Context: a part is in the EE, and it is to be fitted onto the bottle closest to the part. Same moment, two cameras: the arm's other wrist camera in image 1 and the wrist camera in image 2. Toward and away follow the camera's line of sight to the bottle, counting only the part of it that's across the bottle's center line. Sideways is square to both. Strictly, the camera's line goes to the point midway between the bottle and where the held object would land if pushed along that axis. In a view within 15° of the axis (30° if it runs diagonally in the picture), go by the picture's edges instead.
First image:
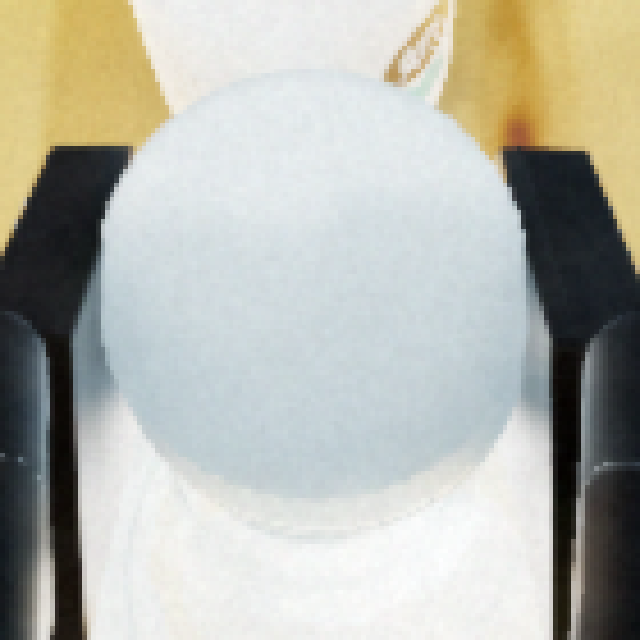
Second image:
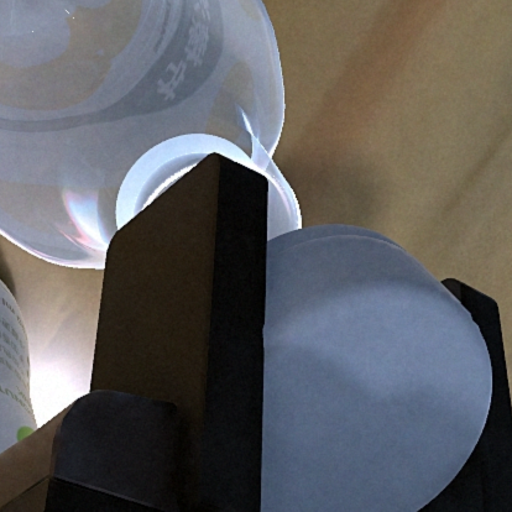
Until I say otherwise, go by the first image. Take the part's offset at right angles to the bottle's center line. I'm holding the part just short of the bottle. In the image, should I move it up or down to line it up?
down
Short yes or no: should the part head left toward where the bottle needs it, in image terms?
Yes
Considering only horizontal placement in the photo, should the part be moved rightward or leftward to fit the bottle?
It should be moved leftward.
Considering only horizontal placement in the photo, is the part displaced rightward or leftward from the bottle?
It's displaced rightward.
